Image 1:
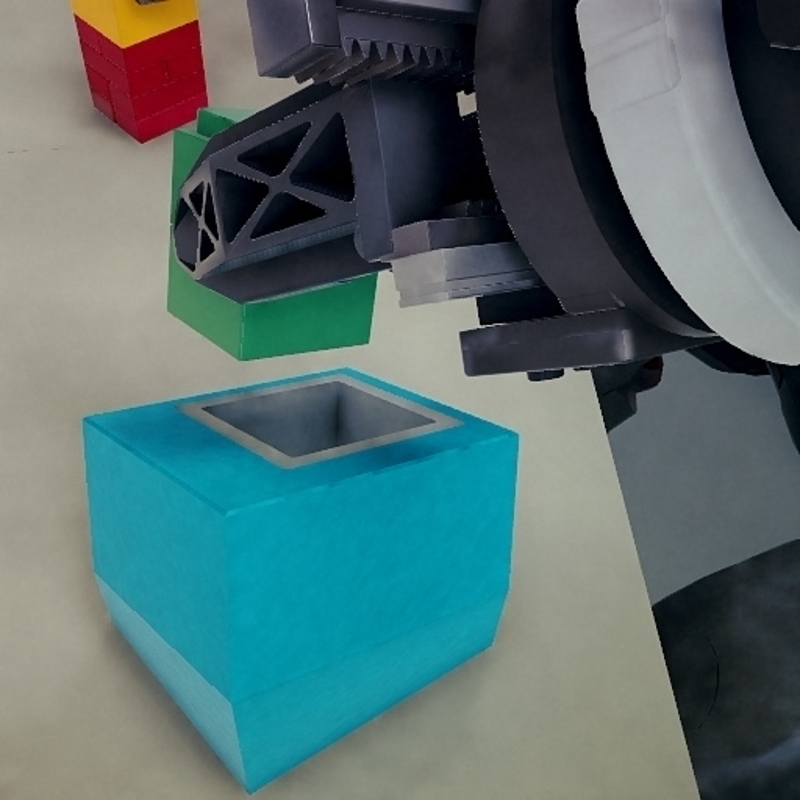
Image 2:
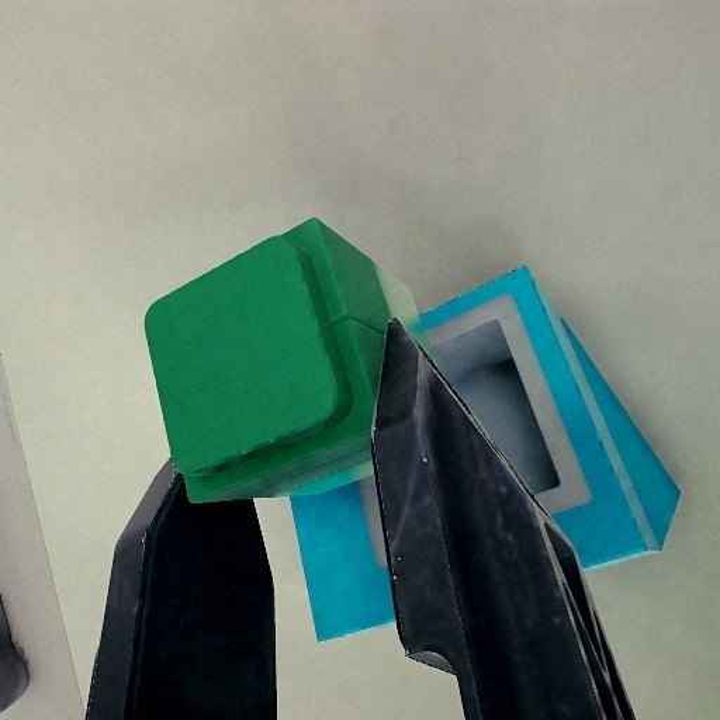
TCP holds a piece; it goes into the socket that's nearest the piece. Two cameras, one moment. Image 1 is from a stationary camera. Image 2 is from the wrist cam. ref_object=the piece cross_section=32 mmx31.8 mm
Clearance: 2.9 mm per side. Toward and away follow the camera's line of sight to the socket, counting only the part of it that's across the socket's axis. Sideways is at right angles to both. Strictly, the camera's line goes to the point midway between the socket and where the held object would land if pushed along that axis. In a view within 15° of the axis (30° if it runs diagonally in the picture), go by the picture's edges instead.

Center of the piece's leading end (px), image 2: x=362, y=391
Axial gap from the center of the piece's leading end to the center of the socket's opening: 19 mm
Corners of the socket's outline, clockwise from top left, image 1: x=199, y=408, x=337, y=380, x=438, y=421, x=292, y=458
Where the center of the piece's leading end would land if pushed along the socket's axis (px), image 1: x=268, y=412
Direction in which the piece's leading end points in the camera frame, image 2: [0.41, 0.16, 0.90]
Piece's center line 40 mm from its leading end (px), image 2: x=244, y=359
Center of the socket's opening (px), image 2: x=444, y=429
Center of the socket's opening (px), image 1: x=317, y=414
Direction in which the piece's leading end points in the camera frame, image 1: [-0.13, 0.91, 0.38]
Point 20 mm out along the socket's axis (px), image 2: x=406, y=410
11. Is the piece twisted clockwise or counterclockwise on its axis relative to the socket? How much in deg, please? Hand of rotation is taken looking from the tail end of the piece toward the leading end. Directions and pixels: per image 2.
0°
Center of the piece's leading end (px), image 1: x=267, y=327
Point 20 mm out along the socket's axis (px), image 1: x=317, y=325
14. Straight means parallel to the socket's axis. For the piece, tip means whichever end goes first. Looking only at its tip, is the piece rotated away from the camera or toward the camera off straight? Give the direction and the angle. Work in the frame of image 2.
Away from the camera, 7°
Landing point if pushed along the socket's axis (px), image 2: x=403, y=410
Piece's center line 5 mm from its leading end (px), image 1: x=269, y=305
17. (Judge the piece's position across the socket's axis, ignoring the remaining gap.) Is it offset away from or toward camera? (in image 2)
Away
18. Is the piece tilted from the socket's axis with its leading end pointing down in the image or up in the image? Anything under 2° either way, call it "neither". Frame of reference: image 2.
Up
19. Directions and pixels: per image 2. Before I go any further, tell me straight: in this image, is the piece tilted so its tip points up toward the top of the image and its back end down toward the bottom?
Yes
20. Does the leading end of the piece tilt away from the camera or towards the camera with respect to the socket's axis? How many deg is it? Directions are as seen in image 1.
Away, 5°
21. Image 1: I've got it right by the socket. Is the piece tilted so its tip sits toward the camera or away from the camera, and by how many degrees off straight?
Tip away from the camera, 5°
